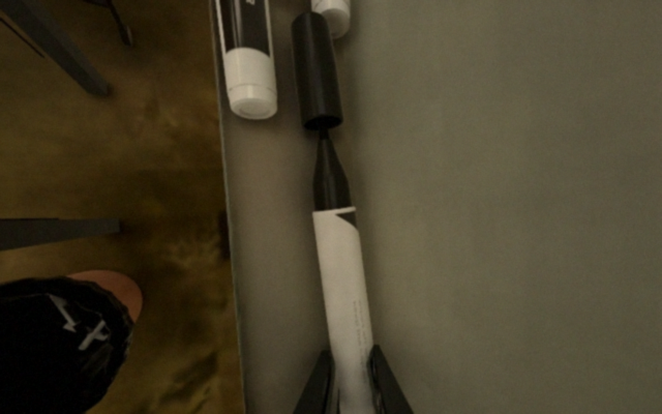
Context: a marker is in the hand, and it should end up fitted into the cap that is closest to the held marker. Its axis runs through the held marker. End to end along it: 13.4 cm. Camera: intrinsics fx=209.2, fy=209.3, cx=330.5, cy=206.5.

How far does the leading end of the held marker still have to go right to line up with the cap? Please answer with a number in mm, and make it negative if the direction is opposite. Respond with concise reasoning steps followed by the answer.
Leading end at x=322, y=123, cap at x=322, y=123
Gap along the axis ≈ 0.8 mm
Pushed straight in, it lands at x=322, y=121
Its miss has a component of 0.4 px left
Scale that way ≈ 2.47 px/mm
Offset = 0.4 / 2.47 = 0.2 mm
Final answer: +0.2
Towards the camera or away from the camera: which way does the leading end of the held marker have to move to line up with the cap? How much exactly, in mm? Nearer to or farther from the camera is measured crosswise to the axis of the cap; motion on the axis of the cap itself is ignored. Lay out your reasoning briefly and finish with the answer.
Leading end at x=322, y=123, cap at x=322, y=123
Gap along the axis ≈ 0.8 mm
Pushed straight in, it lands at x=322, y=121
Its miss has a component of 2.6 px towards the camera
Scale that way ≈ 0.91 px/mm
Offset = 2.6 / 0.91 = 2.9 mm
Final answer: away, 2.9 mm
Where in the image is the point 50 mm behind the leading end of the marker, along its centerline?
x=338, y=247
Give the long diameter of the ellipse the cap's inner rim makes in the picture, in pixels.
37 px
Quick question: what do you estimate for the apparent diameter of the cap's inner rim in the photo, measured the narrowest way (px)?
13 px
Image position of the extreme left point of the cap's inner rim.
x=304, y=126
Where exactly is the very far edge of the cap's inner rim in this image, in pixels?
x=323, y=129
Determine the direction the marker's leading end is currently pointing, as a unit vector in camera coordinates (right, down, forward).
[-0.13, -0.99, -0.02]
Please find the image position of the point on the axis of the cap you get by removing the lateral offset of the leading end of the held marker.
x=322, y=125
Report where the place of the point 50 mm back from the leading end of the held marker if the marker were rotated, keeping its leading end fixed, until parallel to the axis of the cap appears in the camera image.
x=338, y=246
